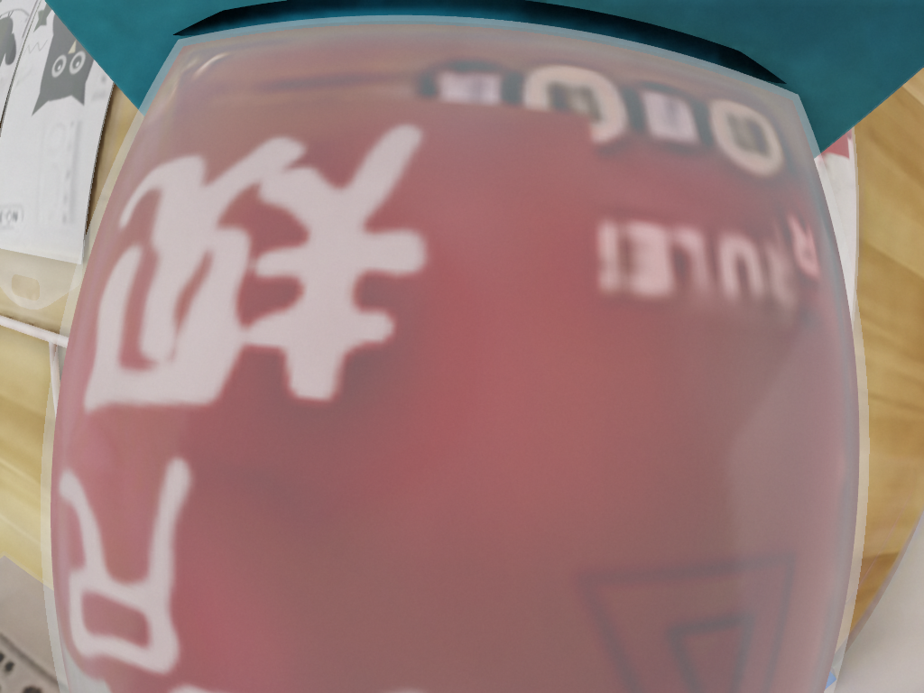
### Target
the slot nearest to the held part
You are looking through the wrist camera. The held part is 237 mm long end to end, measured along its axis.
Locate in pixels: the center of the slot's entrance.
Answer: (482, 10)
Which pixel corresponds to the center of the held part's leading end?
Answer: (496, 18)
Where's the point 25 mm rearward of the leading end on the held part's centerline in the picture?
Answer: (488, 187)
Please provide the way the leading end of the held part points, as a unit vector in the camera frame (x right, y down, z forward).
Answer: [0.07, -0.97, 0.22]
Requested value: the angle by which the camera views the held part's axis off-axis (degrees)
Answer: 36
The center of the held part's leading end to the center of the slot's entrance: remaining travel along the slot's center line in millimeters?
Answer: 1.6 mm
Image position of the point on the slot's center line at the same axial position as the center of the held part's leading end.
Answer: (482, 18)
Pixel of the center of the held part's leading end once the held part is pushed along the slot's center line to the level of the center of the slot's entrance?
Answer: (496, 10)
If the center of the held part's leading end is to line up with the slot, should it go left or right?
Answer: Left
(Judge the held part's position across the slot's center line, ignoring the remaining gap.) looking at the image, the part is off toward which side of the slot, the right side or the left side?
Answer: the right side
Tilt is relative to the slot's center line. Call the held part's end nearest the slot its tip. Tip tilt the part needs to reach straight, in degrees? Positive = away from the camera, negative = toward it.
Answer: -3°
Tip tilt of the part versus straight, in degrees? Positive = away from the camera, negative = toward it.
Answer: +3°
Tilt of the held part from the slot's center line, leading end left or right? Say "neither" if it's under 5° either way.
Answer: neither
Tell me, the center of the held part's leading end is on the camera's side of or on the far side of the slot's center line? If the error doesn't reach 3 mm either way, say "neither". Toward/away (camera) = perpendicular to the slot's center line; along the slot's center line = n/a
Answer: neither
